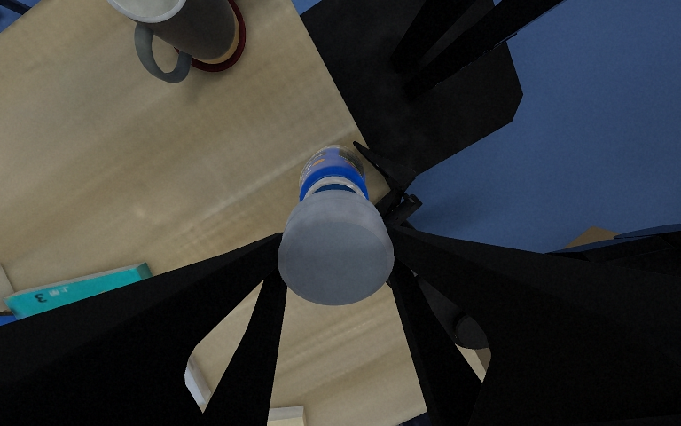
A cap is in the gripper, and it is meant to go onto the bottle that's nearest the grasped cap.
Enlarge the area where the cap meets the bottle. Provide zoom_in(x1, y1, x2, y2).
zoom_in(230, 150, 390, 310)
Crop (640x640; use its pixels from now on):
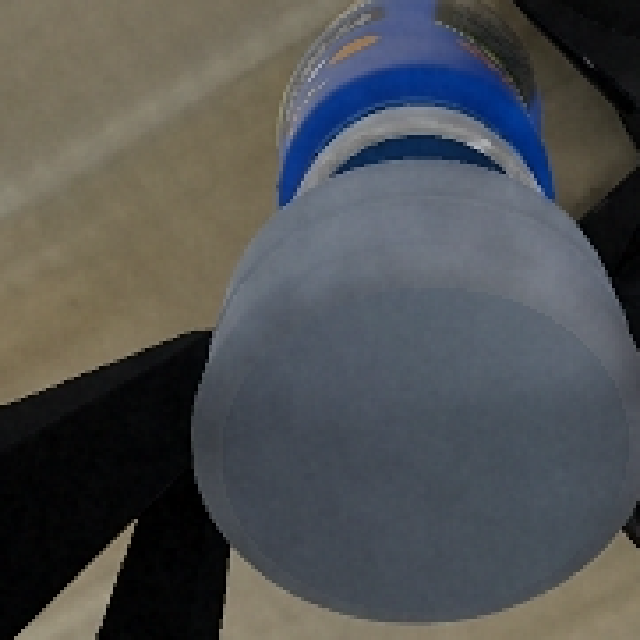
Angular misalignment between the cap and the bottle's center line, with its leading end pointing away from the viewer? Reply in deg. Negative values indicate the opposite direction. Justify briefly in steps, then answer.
Leading end at [420, 339]
20 mm back along its center line: [427, 465]
If it were straight, that would be at [424, 422]
The difference has a component of 45.3 px away from the viewer
At about 10.78 px/mm, that's 45.3 / 10.78 = 4.2 mm
Its back end leans asin(4.2 / 20) = 12° that way, so its leading end points toward the viewer
So: -12
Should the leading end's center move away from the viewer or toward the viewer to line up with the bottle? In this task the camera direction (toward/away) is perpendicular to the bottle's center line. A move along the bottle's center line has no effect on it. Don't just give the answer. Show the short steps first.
Leading end at [420, 339], bottle at [420, 251]
Gap along the axis ≈ 24.1 mm
Pushed straight on, it lands at [416, 275]
Its miss has a component of 23.8 px away from the viewer
Scale that way ≈ 7.41 px/mm
Offset = 23.8 / 7.41 = 3.2 mm
So: Toward
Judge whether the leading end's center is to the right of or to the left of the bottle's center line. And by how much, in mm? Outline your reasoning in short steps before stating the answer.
Leading end at [420, 339], bottle at [420, 251]
Gap along the axis ≈ 24.1 mm
Pushed straight on, it lands at [416, 275]
Its miss has a component of 5.5 px to the left
Scale that way ≈ 7.65 px/mm
Offset = 5.5 / 7.65 = 0.7 mm
So: Left, 0.7 mm
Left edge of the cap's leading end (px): [224, 353]
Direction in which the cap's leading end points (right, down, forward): [-0.05, -0.45, 0.89]
